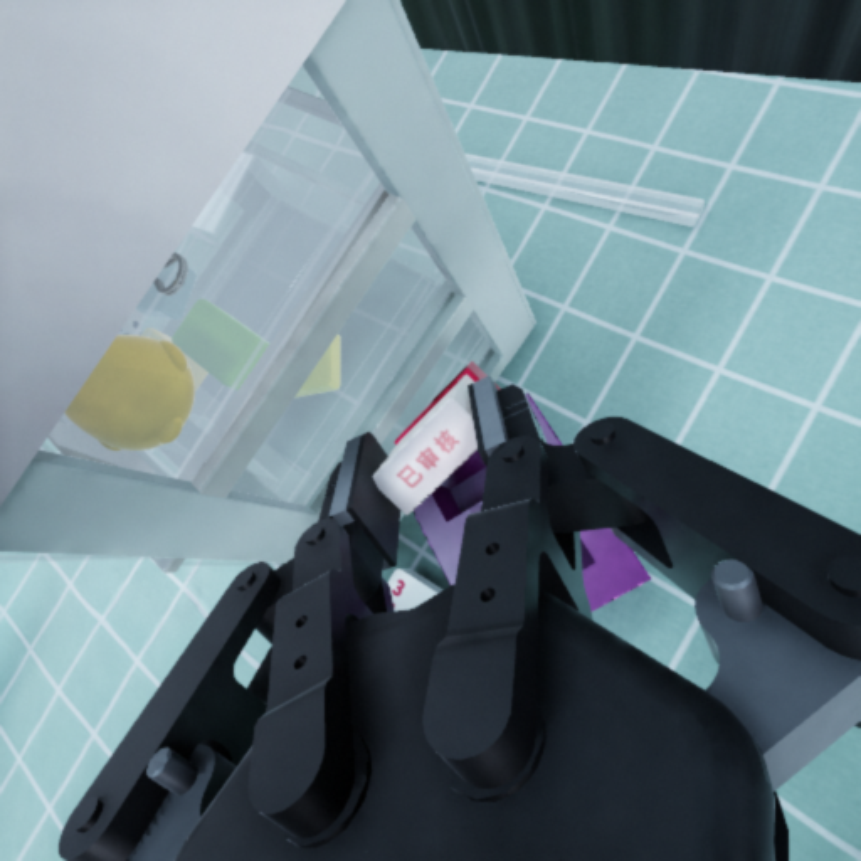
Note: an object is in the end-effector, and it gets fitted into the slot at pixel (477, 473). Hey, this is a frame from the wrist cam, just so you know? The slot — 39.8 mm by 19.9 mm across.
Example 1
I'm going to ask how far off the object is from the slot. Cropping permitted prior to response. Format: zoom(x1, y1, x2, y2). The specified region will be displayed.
zoom(270, 260, 650, 640)
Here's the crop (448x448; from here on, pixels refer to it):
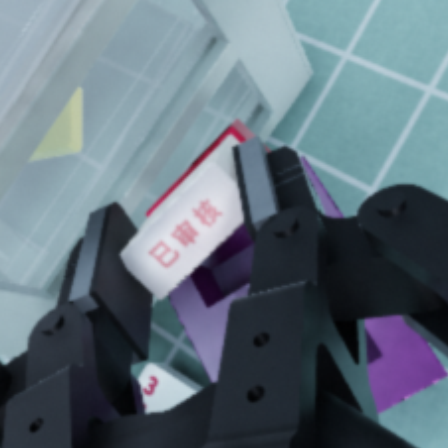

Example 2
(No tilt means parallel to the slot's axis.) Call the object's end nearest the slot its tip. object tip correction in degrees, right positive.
10

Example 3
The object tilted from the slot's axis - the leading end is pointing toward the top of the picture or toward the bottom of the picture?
Up

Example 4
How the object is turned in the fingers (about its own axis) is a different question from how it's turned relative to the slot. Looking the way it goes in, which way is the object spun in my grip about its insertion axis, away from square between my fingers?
Counterclockwise

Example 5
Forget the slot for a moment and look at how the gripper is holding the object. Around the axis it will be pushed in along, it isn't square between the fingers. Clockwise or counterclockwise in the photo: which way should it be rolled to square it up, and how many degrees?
clockwise, 20 degrees

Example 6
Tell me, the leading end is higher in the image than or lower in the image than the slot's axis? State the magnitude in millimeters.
Higher, 22.9 mm

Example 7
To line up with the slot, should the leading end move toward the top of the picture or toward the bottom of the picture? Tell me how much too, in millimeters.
Down, 22.9 mm

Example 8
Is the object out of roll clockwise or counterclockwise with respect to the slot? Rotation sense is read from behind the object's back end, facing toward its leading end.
Counterclockwise

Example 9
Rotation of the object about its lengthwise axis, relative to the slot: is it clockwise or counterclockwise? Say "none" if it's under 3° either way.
Counterclockwise

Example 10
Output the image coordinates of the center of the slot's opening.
[244, 250]

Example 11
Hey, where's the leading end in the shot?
[216, 177]

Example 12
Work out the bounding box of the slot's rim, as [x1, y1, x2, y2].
[180, 192, 312, 308]

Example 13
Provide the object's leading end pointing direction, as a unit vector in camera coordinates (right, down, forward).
[0.15, -0.23, 0.96]

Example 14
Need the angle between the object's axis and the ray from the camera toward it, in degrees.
13°

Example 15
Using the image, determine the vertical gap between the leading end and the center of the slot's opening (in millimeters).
8.4 mm

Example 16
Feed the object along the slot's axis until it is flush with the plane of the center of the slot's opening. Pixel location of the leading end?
[224, 184]
